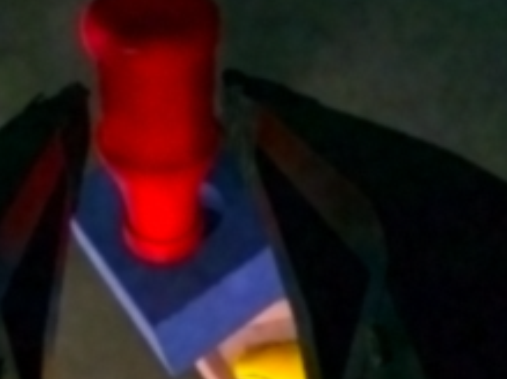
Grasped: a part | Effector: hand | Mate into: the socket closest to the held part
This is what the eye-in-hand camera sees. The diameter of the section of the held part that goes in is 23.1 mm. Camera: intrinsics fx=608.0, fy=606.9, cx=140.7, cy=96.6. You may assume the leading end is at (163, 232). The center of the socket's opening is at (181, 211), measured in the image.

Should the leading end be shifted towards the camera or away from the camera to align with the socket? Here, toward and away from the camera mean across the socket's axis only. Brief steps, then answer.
Leading end at (163, 232), socket at (181, 211)
Gap along the axis ≈ 8.9 mm
Pushed straight in, it lands at (170, 251)
Its miss has a component of 33.7 px towards the camera
Scale that way ≈ 2.44 px/mm
Offset = 33.7 / 2.44 = 13.8 mm
So: away

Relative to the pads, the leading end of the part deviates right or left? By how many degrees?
1° right

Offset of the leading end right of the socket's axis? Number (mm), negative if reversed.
-7.4

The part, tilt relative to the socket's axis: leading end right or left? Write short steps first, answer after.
Leading end at (163, 232)
50 mm back along its center line: (155, 97)
If it were straight, that would be at (116, 104)
The difference has a component of 39.7 px right
At about 4.03 px/mm, that's 39.7 / 4.03 = 9.9 mm
Its rear end leans asin(9.9 / 50) = 11° that way, so its leading end points left
So: left
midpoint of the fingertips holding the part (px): (155, 89)
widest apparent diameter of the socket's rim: 87 px
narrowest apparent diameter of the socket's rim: 64 px
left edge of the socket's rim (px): (140, 226)
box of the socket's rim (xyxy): [139, 179, 224, 246]
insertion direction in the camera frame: [0.26, 0.77, 0.58]
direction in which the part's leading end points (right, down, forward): [0.06, 0.80, 0.60]
